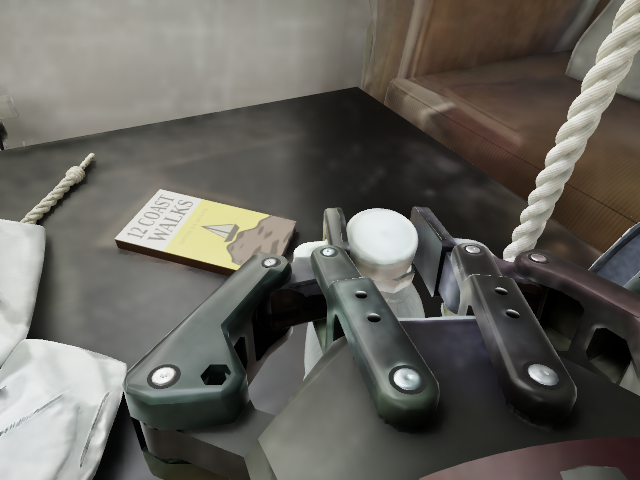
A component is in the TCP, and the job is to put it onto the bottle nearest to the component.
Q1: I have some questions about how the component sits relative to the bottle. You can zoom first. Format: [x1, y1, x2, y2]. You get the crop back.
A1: [300, 180, 440, 320]
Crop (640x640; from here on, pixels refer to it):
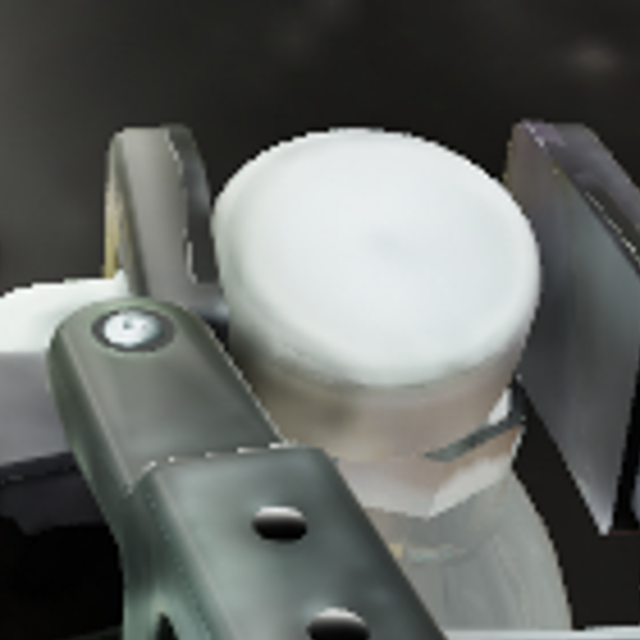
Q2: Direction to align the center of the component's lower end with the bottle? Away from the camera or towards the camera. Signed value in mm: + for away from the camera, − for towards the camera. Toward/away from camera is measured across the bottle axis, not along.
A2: 2.1
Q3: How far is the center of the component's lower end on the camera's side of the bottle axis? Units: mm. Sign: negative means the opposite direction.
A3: 2.1
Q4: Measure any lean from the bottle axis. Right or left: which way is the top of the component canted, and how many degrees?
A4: Left, 2 degrees
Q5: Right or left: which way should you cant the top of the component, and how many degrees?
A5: Right, 2 degrees
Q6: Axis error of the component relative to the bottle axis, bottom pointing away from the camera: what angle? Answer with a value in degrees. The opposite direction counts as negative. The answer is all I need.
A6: 9
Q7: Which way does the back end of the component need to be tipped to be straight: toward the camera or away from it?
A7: The back end needs to be tipped away from the camera.
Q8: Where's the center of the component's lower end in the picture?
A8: (356, 326)
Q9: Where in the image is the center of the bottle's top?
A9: (404, 361)
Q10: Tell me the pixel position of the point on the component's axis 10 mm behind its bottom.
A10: (370, 259)
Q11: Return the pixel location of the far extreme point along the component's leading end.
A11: (391, 210)
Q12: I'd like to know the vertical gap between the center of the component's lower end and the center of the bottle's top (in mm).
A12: 4.6 mm
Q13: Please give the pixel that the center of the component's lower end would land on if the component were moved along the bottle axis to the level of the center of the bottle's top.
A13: (346, 360)
